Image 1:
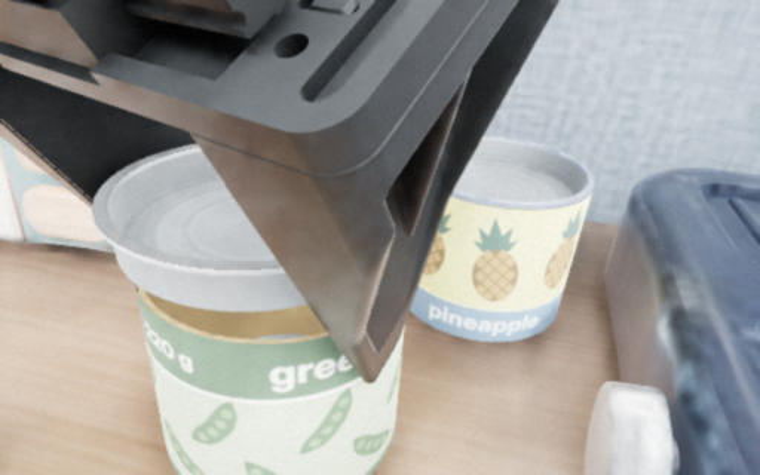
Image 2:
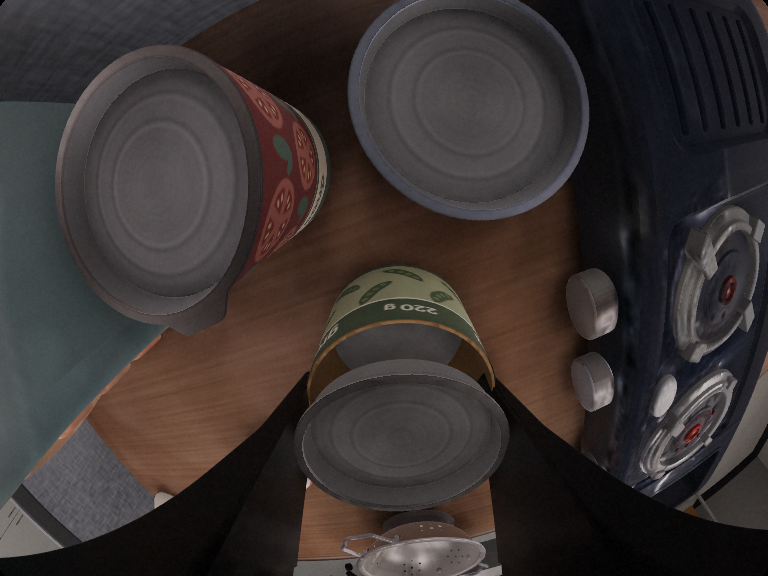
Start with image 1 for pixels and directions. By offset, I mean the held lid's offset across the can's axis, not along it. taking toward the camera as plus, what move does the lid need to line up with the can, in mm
-3.3 mm
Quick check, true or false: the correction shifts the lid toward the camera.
False
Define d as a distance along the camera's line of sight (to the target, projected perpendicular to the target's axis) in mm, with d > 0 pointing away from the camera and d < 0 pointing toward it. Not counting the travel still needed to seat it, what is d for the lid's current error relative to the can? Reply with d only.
-3.3
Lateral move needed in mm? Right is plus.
3.9 mm
